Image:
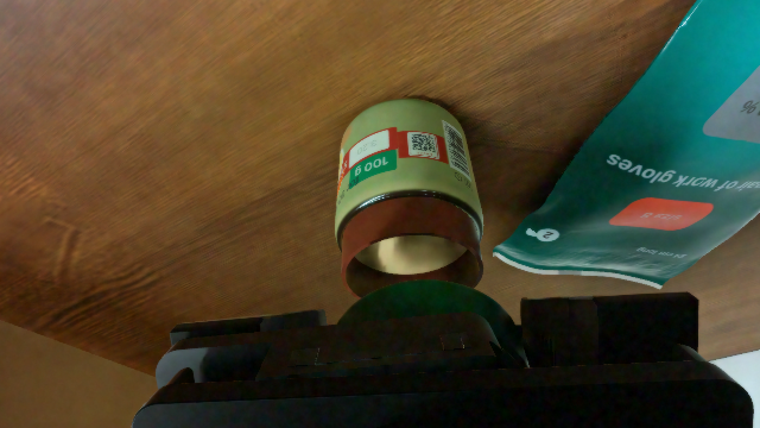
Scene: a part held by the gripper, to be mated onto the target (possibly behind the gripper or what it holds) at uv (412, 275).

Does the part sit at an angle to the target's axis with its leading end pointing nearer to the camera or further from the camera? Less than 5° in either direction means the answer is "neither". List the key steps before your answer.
If it were straight, the part would be seen about 66° from end-on
It's seen about 46° from end-on
Its back end leans 66 - 46 = 20° nearer to the camera, so its leading end points further from the camera
=> Further
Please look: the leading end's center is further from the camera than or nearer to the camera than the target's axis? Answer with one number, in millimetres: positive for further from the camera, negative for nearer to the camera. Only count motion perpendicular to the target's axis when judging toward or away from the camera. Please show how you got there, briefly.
Leading end at [424, 355], target at [412, 275]
Gap along the axis ≈ 39.8 mm
Pushed straight on, it lands at [417, 261]
Its miss has a component of 14.5 px nearer to the camera
Scale that way ≈ 1.37 px/mm
Offset = 14.5 / 1.37 = 10.6 mm
=> -10.6
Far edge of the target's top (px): [415, 311]
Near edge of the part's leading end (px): [420, 279]
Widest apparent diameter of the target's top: 142 px
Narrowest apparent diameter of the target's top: 78 px
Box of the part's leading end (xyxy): [330, 278, 520, 418]
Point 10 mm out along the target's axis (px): [413, 296]
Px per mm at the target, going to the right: 2.4
